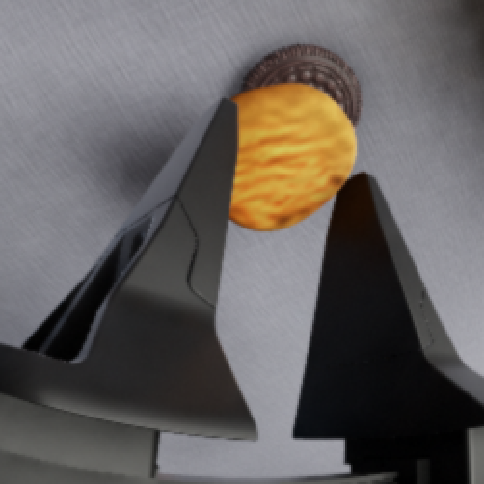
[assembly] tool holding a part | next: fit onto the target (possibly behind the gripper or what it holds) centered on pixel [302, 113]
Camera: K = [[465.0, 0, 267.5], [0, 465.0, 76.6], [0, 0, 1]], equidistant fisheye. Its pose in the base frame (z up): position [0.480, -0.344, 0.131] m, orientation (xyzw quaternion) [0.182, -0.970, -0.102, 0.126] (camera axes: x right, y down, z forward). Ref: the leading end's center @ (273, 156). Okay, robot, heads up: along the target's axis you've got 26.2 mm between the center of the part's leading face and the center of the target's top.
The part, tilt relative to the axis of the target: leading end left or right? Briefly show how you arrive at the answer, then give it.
Leading end at (273, 156)
10 mm back along its center line: (284, 176)
If it were straight, that would be at (282, 172)
The difference has a component of 2.2 px right
At about 3.93 px/mm, that's 2.2 / 3.93 = 0.6 mm
Its back end leans asin(0.6 / 10) = 3° that way, so its leading end points left
So: left

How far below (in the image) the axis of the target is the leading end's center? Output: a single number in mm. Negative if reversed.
2.0

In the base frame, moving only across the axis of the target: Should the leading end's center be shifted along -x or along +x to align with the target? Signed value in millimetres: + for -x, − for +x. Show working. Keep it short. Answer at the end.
Move right ≈ 15.4 mm, along [-0.92, -0.39, 0.00]
Move down in the image ≈ -2.0 mm, along [-0.39, 0.92, 0.00]
x: 15.4 × -0.92 + -2.0 × -0.39 = -13.4 mm
So: 13.4

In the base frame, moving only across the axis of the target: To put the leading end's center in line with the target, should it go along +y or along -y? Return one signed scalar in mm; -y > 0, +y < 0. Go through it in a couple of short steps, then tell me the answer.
Move right ≈ 15.4 mm, along [-0.92, -0.39, 0.00]
Move down in the image ≈ -2.0 mm, along [-0.39, 0.92, 0.00]
y: 15.4 × -0.39 + -2.0 × 0.92 = -7.8 mm
So: 7.8

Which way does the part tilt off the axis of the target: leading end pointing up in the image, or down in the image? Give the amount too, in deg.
up, 7 degrees

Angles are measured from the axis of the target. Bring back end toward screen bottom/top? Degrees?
Toward screen top, 7°

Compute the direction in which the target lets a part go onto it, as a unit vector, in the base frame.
[0.00, 0.00, -1.00]

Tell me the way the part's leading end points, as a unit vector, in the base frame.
[0.10, -0.09, -0.99]
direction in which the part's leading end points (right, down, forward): [-0.26, -0.36, 0.90]
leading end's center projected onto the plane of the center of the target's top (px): (255, 123)
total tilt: 8 degrees
